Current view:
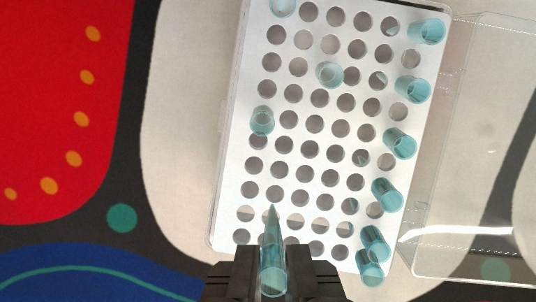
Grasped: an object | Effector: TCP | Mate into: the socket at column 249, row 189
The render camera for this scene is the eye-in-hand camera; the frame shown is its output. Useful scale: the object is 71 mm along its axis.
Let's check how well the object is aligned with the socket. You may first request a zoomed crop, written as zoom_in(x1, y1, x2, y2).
zoom_in(220, 140, 330, 250)
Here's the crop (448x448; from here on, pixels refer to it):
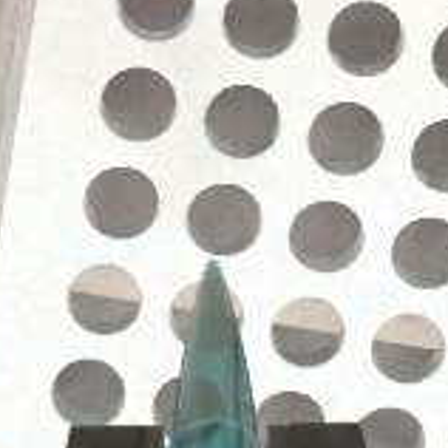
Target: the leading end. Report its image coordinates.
(212, 266)
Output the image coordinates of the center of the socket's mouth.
(121, 202)
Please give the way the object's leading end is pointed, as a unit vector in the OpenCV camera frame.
[0.00, -0.20, 0.98]
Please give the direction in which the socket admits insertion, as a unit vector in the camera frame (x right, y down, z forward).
[0.00, -0.24, 0.97]
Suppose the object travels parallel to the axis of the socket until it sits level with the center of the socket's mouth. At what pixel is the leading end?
(212, 260)
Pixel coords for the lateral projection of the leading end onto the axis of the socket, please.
(121, 208)
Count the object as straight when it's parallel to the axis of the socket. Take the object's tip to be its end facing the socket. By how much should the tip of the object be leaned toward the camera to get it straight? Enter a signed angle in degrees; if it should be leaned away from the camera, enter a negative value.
3°
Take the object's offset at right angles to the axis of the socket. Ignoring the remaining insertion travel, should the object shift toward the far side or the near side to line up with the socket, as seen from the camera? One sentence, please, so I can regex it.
It should shift toward the near side.
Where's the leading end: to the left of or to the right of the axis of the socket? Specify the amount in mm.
9.4 mm right
